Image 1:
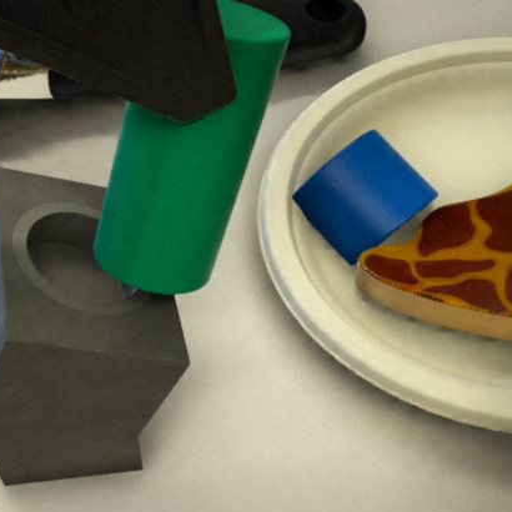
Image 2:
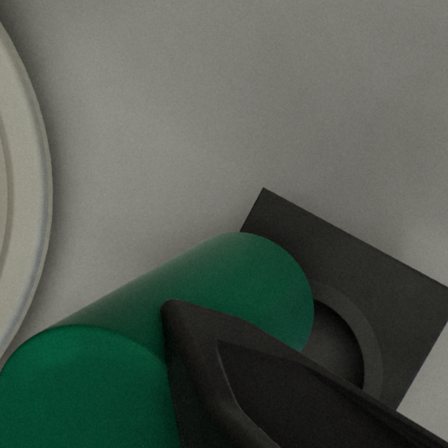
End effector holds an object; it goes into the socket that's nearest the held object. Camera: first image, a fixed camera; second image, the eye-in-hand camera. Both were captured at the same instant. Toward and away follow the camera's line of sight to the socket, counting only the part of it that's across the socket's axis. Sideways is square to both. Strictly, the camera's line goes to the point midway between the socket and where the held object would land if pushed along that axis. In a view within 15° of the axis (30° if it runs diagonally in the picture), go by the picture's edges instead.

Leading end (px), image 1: (151, 261)
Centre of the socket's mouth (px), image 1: (85, 255)
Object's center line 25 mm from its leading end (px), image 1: (177, 167)
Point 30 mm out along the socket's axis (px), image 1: (129, 165)
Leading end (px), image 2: (241, 304)
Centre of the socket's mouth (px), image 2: (288, 370)
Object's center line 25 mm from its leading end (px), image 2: (195, 347)
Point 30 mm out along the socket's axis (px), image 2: (246, 387)
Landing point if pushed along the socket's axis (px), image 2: (255, 304)
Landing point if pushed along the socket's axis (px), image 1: (136, 287)

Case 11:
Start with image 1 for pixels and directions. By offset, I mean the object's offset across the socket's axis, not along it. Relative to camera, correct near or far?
Far

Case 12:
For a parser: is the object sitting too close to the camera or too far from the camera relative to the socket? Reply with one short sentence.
It is too close to the camera.

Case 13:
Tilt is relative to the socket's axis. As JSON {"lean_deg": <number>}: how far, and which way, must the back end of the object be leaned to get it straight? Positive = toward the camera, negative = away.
{"lean_deg": 10}

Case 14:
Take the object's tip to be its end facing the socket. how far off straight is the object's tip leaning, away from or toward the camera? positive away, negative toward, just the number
-10°

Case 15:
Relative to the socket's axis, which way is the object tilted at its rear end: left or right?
Left

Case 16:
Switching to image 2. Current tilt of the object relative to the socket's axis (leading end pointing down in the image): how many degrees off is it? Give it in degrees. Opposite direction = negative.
-15

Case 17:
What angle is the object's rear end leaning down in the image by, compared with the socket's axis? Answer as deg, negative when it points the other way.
15
